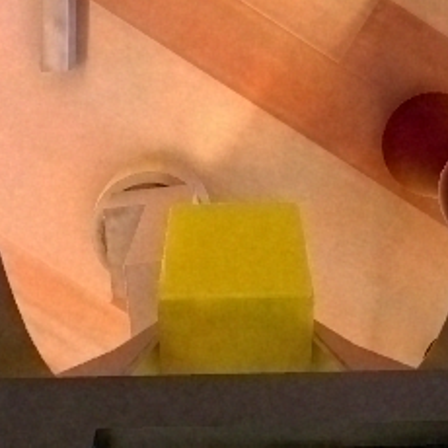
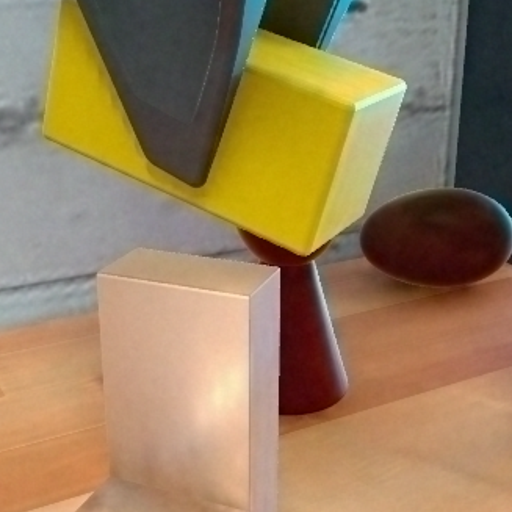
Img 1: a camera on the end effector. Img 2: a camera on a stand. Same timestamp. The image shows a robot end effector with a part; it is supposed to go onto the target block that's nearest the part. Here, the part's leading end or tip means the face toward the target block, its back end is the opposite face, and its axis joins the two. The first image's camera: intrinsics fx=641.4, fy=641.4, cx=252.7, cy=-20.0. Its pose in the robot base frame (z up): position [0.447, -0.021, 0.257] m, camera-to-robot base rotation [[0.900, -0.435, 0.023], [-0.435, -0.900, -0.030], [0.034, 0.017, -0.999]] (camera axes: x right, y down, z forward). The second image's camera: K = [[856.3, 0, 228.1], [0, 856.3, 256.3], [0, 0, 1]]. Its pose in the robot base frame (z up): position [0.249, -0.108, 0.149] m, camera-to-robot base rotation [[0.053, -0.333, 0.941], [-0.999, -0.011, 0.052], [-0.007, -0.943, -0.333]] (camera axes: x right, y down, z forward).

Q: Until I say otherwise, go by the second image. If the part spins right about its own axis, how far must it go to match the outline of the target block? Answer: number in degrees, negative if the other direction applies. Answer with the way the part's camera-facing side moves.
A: 6
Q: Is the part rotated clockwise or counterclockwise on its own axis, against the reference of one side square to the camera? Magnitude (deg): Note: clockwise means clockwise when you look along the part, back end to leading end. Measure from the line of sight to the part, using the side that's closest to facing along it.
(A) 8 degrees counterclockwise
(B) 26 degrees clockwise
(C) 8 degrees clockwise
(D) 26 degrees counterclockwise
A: B
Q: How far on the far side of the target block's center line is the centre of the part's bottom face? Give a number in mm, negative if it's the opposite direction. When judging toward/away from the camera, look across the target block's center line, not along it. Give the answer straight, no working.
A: 21.0
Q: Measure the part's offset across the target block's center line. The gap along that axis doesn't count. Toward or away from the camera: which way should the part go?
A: Toward the camera
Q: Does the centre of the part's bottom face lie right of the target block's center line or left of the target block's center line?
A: right
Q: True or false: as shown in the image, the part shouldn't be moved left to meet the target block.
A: False
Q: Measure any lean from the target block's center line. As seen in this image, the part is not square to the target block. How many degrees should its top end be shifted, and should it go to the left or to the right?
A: 13 degrees, to the left
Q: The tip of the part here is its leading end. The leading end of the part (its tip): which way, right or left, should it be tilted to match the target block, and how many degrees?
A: Right, 13°
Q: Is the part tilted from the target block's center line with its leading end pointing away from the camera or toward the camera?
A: away
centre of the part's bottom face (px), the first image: (235, 309)
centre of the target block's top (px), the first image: (157, 318)
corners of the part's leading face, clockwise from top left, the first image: (170, 201), (299, 199), (293, 404), (177, 407)
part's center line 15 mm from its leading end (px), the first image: (235, 363)
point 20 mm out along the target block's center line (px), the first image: (147, 367)
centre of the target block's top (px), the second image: (187, 269)
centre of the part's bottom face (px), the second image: (202, 177)
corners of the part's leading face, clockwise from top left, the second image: (37, 137), (123, 114), (364, 217), (305, 260)
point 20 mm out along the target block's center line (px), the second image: (184, 159)
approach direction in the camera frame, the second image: [0.01, 0.94, 0.33]
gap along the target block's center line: 11.5 mm
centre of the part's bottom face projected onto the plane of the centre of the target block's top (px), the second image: (203, 233)
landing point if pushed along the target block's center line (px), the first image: (235, 285)
